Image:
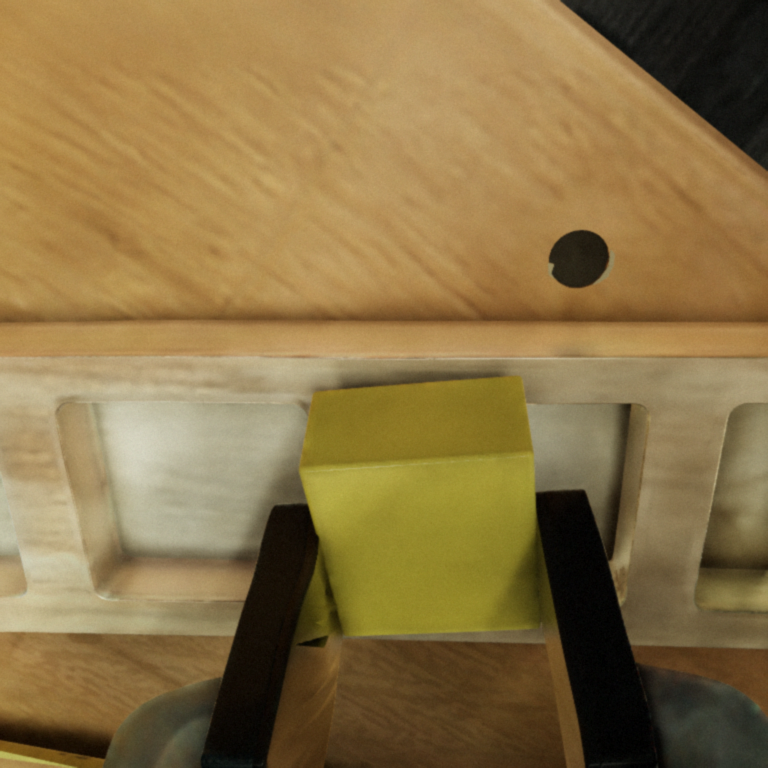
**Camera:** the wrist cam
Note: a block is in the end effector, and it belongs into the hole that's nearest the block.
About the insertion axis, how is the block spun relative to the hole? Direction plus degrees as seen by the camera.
CCW 6°

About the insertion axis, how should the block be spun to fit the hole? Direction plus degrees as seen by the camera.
CW 6°

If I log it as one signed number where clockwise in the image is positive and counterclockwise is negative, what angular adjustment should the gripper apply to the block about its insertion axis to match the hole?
6°

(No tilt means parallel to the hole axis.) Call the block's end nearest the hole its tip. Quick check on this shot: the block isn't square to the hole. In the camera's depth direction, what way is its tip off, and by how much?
Toward the camera, 11°

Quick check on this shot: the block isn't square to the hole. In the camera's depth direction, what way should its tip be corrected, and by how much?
Away from the camera, 11°

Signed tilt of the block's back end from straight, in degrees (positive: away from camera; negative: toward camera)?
+11°

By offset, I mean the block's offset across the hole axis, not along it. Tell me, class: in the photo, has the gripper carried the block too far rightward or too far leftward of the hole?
It has carried it too far leftward.

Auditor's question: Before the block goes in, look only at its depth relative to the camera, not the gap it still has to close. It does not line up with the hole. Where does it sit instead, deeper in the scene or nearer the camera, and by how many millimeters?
Nearer the camera, 12.3 mm

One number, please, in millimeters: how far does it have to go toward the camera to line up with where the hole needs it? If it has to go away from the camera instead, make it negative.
-12.3 mm
